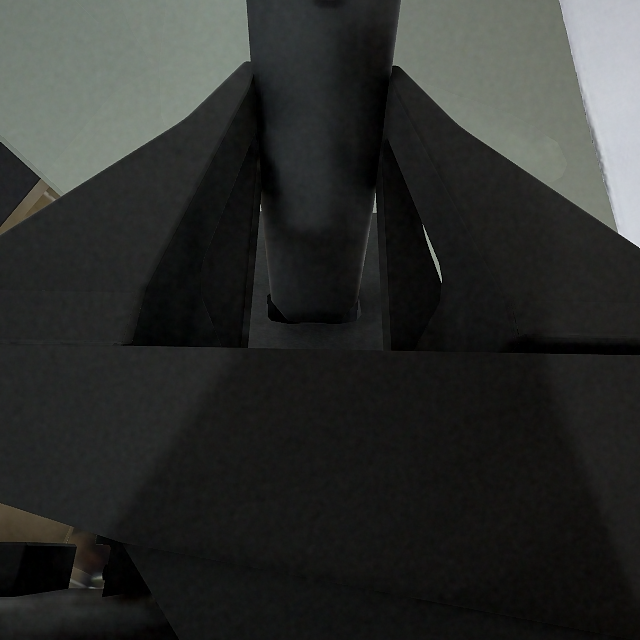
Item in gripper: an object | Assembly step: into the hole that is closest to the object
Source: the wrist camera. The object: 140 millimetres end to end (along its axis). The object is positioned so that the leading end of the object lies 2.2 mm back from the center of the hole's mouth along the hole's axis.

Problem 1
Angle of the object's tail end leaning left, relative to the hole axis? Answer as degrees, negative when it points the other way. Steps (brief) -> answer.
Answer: Leading end at (313, 310)
50 mm back along its center line: (319, 157)
If it were straight, that would be at (317, 141)
The difference has a component of 2.4 px right
At about 4.3 px/mm, that's 2.4 / 4.3 = 0.6 mm
Its tail end leans asin(0.6 / 50) = 1° that way, so its leading end points left
So: -1
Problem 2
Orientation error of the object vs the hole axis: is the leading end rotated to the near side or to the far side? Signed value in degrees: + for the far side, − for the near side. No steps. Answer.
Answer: 11
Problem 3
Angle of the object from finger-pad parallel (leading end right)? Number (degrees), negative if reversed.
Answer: 0
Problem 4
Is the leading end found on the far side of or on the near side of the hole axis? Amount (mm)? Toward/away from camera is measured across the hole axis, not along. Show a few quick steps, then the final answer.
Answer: Leading end at (313, 310), hole at (313, 305)
Gap along the axis ≈ 2.2 mm
Pushed straight in, it lands at (313, 316)
Its miss has a component of 11.5 px to the near side
Scale that way ≈ 1.88 px/mm
Offset = 11.5 / 1.88 = 6.1 mm
So: 6.1 mm to the near side
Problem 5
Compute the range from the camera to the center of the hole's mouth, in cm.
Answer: 15.0 cm
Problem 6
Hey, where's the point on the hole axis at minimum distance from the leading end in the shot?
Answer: (313, 299)
